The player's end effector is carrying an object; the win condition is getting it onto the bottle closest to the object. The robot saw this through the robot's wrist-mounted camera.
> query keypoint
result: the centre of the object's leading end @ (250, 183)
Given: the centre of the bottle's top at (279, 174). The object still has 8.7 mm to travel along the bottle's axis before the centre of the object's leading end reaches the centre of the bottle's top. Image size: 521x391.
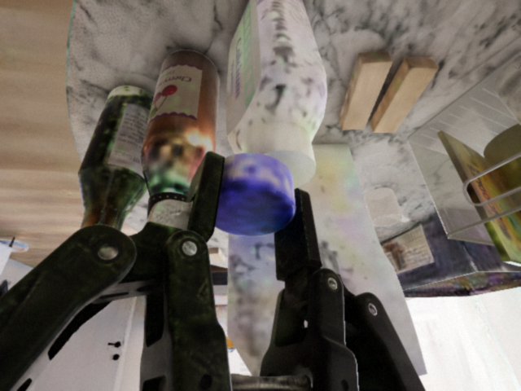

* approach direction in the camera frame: [-0.05, -0.86, 0.51]
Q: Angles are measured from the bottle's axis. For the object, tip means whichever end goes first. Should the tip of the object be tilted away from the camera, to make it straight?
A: No
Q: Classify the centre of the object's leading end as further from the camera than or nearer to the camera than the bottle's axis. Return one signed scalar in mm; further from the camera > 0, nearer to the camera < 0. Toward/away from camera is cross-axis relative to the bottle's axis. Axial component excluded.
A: -6.2
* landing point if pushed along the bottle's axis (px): (249, 168)
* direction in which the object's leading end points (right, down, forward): [0.02, -0.80, 0.61]
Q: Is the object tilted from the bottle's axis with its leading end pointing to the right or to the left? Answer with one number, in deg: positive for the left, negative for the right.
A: -3
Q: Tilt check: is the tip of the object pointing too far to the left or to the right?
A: right
